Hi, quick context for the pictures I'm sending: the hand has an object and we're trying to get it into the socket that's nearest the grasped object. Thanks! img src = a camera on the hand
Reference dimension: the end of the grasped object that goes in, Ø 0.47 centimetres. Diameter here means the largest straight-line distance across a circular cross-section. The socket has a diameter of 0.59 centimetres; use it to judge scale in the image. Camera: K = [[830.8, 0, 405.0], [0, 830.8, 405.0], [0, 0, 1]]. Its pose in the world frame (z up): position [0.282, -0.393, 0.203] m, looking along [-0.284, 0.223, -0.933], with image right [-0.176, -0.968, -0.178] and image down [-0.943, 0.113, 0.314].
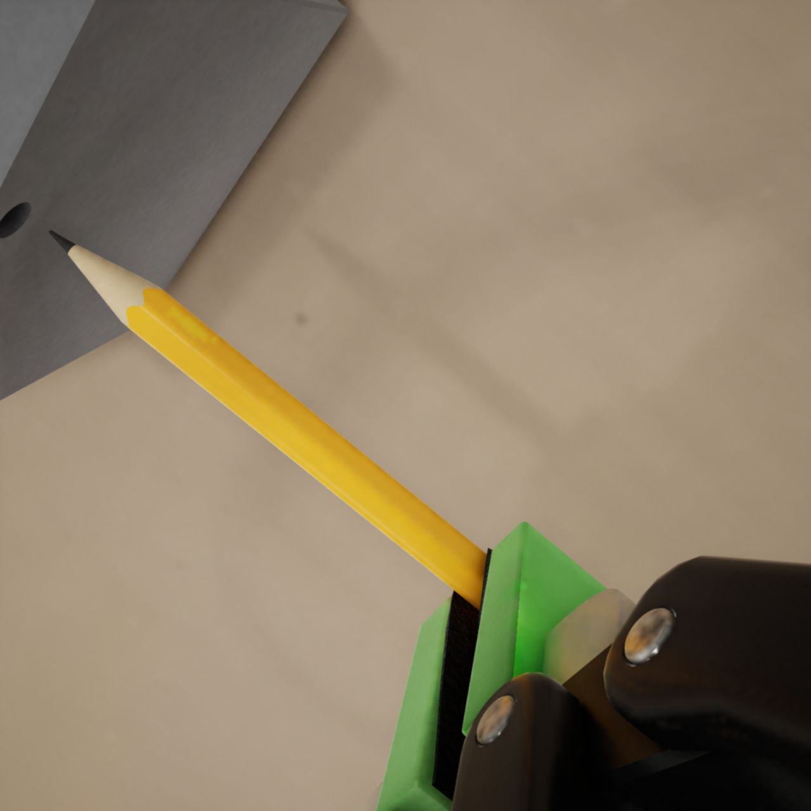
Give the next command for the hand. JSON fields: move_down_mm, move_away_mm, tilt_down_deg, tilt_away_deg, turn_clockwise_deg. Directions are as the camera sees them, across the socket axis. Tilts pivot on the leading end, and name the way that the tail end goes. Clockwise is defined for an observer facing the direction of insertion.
{"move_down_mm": 1.9, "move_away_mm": -3.8, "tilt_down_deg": 1, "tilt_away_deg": -1, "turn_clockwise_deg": 0}
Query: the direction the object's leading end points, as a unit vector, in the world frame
[0.76, 0.65, 0.03]
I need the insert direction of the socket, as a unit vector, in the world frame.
[0.76, 0.65, 0.00]
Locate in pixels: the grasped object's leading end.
(48, 230)
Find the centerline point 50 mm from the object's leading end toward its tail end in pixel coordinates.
(337, 464)
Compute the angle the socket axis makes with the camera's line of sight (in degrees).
67 degrees
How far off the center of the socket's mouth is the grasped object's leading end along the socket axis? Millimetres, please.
2.6 mm
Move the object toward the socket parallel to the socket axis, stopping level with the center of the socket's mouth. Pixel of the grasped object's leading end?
(33, 217)
